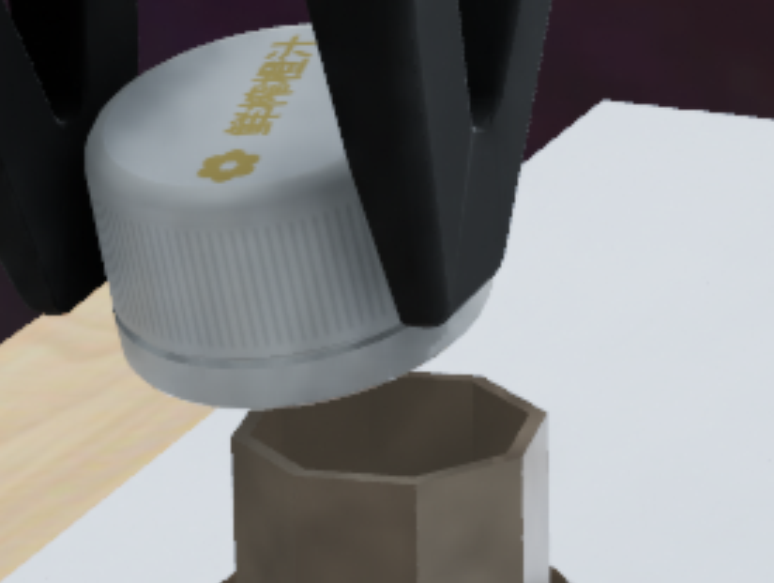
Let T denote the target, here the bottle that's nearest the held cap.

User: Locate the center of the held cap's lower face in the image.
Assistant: (307, 309)
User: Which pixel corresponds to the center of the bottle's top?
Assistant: (389, 424)
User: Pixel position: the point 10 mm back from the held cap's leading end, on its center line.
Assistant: (283, 204)
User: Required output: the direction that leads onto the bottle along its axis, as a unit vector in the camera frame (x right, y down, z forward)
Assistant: [0.04, 0.93, 0.35]
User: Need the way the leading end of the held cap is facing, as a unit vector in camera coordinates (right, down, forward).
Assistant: [0.21, 0.85, 0.48]
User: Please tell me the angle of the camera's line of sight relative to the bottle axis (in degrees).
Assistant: 68
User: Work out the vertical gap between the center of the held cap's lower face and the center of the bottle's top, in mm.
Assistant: 7
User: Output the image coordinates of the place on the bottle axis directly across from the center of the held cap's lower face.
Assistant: (388, 348)
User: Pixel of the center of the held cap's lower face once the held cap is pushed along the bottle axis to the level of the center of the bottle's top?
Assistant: (309, 384)
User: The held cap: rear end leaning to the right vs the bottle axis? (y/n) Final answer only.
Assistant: No
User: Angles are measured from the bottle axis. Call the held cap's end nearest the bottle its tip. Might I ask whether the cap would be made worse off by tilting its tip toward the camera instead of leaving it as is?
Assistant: No
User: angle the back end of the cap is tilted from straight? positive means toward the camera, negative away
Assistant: +9°
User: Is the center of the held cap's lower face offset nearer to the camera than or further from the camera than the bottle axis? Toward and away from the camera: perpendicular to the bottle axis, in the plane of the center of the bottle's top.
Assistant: Further
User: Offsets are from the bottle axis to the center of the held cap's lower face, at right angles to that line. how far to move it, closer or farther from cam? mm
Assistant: closer, 9 mm
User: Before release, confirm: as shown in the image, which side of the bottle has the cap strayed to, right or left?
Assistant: Left
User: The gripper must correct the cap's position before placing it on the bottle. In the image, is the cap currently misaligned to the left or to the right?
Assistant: To the left
